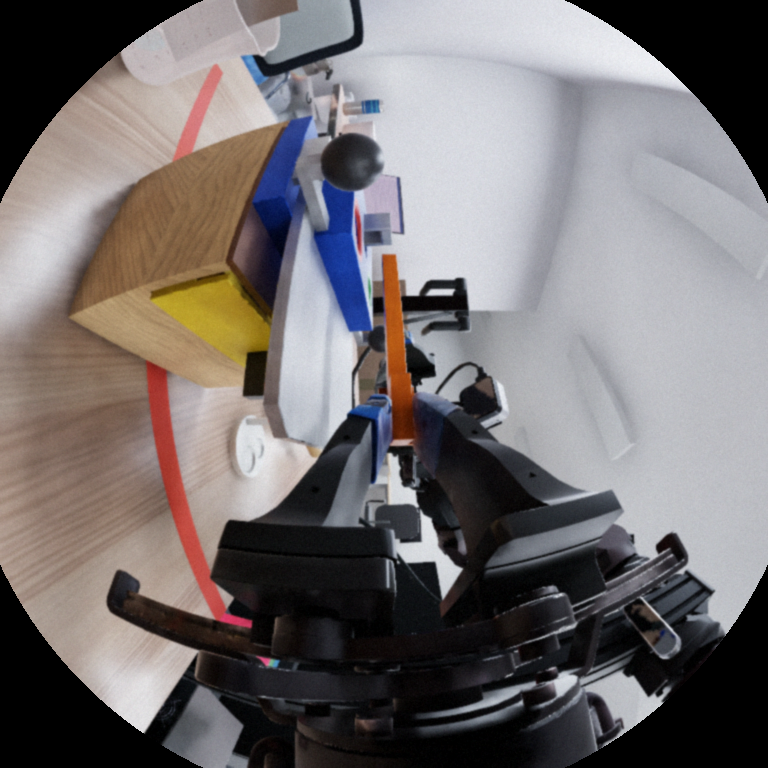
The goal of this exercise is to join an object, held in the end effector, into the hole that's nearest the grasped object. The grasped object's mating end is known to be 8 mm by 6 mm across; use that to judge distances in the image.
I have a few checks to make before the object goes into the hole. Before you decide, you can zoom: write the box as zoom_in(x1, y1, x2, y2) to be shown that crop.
zoom_in(340, 210, 440, 310)
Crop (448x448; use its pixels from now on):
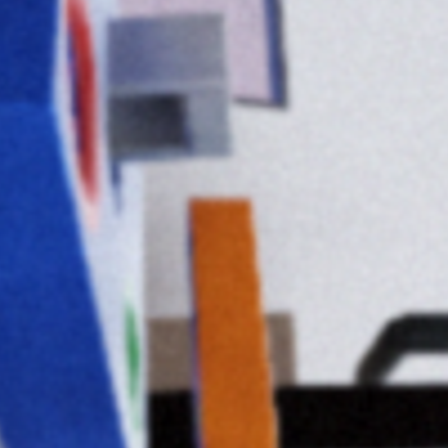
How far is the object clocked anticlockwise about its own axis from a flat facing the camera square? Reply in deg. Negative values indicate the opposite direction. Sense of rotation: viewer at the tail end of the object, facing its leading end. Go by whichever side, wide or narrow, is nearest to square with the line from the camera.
-6
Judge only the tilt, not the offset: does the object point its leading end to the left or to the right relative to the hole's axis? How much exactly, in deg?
0°
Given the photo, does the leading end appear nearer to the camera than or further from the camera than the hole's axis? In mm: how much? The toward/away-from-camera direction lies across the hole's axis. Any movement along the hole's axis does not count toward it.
0.2 mm nearer
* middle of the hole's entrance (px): (141, 123)
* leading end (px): (219, 209)
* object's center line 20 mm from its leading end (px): (226, 329)
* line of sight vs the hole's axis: 45°
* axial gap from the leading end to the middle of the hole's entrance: 16.4 mm
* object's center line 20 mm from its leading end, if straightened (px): (225, 333)
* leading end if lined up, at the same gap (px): (142, 212)
